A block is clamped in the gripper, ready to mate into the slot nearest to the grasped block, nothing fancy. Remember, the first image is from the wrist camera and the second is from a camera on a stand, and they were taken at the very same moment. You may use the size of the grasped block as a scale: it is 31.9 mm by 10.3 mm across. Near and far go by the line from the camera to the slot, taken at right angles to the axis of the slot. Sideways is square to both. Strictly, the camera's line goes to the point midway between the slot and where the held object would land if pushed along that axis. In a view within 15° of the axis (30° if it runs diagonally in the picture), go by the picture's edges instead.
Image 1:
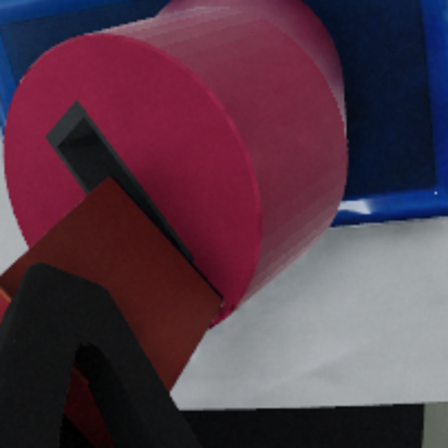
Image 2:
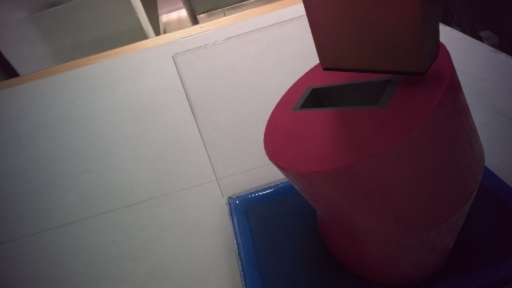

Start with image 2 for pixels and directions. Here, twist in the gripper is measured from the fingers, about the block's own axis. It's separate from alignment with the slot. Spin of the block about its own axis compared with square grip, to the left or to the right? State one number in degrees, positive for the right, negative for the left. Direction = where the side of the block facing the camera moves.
0
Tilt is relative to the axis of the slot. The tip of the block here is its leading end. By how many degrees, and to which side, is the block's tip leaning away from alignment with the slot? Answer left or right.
15 degrees, left
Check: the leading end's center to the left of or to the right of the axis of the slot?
right
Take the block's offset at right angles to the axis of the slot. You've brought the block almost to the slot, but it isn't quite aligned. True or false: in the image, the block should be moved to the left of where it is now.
True
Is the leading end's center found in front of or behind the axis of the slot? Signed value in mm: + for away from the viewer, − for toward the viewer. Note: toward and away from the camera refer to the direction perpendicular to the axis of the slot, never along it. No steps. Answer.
-5.4
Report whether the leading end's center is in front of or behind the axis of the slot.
in front
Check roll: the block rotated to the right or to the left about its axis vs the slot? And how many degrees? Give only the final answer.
1 deg left
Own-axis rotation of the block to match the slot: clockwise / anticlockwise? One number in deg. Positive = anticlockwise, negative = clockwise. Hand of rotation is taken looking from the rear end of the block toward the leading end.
1
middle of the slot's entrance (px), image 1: [116, 195]
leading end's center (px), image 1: [152, 250]
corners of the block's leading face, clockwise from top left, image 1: [79, 202], [112, 172], [226, 298], [189, 323]
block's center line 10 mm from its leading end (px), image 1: [132, 274]
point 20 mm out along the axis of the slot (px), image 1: [50, 229]
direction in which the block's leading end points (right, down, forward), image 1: [0.39, -0.42, 0.82]
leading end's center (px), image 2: [375, 64]
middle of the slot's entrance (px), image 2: [340, 95]
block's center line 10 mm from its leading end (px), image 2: [370, 33]
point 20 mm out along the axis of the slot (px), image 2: [310, 49]
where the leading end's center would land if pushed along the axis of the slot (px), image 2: [383, 80]
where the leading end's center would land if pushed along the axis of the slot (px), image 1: [172, 238]
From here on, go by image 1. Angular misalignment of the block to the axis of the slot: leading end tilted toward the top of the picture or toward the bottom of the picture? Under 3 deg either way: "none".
up
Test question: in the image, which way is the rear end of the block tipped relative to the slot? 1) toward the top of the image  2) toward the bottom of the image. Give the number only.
2
